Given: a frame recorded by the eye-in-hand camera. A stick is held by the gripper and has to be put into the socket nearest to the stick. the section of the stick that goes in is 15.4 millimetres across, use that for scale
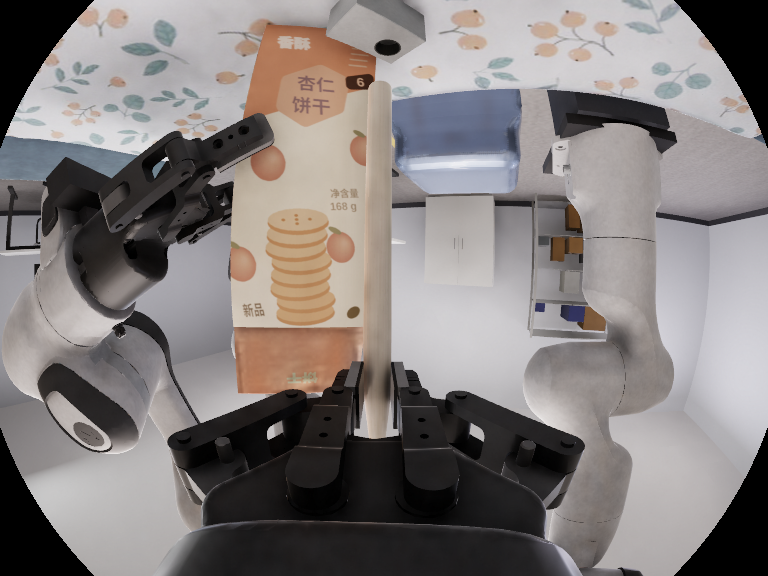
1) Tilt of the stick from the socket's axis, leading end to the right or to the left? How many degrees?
Left, 1 degree
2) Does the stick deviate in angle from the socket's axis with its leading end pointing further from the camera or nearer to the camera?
Further
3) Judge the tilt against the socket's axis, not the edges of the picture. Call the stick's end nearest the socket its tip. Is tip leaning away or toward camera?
away
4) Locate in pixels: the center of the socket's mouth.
(387, 47)
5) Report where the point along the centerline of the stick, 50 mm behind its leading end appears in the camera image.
(379, 144)
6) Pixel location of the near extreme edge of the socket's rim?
(388, 40)
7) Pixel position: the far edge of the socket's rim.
(387, 55)
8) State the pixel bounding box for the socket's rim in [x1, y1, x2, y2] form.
[375, 40, 399, 55]
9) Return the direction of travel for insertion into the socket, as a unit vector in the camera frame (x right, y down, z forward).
[0.02, -1.00, -0.09]
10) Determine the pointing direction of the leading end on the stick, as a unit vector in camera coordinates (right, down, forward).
[0.01, -1.00, 0.02]
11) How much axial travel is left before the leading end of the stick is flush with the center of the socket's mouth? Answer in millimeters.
37.0 mm
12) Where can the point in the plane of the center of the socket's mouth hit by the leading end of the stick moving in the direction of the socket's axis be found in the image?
(381, 47)
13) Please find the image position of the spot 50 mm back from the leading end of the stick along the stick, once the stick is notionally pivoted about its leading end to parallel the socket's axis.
(378, 148)
